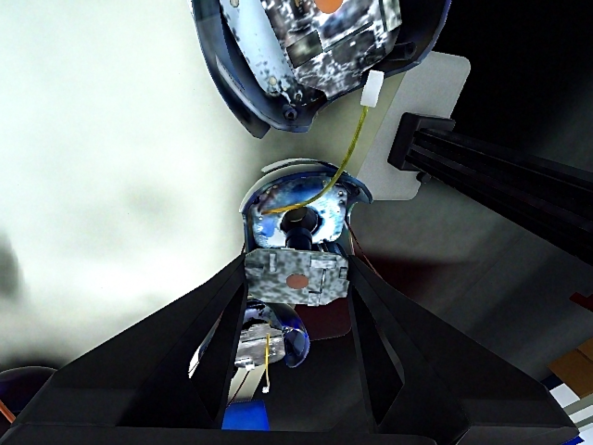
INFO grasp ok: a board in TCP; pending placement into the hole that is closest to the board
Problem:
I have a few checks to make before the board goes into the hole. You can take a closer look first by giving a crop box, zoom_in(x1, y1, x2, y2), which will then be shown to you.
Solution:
zoom_in(270, 180, 390, 300)
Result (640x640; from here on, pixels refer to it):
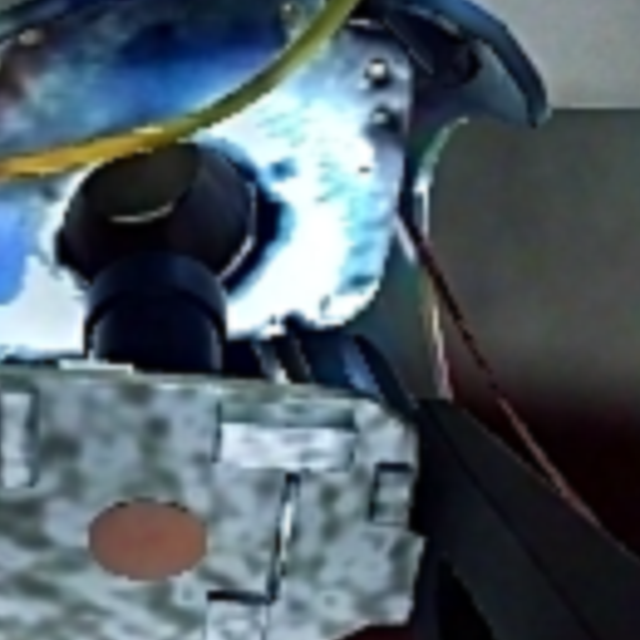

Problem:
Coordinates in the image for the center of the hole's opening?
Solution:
(160,228)

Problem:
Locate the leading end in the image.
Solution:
(156,304)

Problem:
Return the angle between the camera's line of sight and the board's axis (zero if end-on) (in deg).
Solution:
40 degrees

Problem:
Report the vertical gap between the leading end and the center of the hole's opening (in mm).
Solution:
10.7 mm

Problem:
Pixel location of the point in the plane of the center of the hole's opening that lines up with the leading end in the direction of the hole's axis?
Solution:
(139,251)

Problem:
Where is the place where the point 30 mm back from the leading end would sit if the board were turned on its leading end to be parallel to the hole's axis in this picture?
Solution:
(220,498)

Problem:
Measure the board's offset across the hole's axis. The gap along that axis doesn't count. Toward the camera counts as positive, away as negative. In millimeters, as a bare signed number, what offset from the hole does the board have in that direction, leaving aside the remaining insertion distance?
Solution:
-2.3

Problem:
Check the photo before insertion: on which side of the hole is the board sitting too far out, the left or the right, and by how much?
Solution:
The left, 3.3 mm

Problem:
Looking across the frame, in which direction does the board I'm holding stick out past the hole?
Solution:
To the left.

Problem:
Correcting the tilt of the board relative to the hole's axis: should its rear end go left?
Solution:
No

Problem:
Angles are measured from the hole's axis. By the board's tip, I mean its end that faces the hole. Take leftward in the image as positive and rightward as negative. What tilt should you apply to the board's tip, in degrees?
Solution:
13°
